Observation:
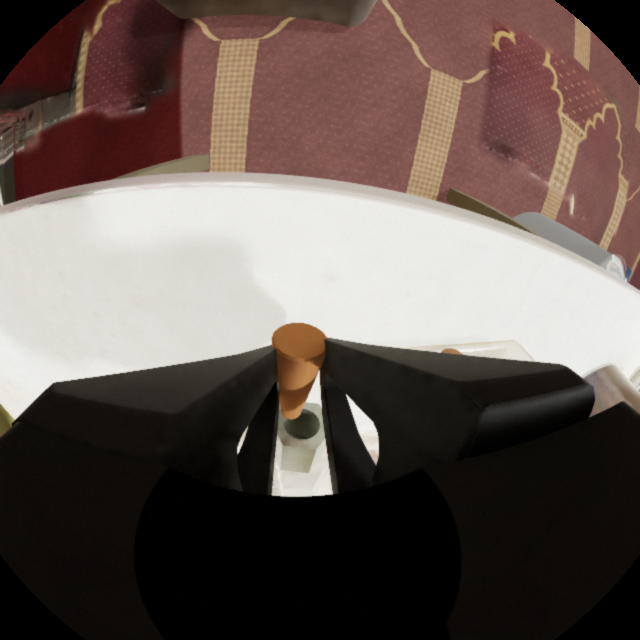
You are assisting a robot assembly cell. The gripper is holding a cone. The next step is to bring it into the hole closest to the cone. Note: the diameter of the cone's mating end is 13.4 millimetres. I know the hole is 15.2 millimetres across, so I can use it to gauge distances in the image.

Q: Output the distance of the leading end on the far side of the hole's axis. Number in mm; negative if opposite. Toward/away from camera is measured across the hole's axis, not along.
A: +0.3
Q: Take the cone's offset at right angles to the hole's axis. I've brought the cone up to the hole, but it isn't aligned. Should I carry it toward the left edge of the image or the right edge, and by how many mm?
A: The right edge, 5.2 mm
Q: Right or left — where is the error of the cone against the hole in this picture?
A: Left
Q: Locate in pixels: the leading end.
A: (290, 412)
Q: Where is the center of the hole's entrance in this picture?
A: (301, 423)
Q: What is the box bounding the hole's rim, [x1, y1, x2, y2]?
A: [283, 408, 319, 439]
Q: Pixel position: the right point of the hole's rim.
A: (320, 426)
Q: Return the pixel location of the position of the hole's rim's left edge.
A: (283, 420)
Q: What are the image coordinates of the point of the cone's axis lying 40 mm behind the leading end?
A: (300, 339)
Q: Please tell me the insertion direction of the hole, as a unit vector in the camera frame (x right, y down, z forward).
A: [-0.15, 0.79, 0.60]
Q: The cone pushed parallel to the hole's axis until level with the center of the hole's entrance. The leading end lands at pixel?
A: (289, 420)
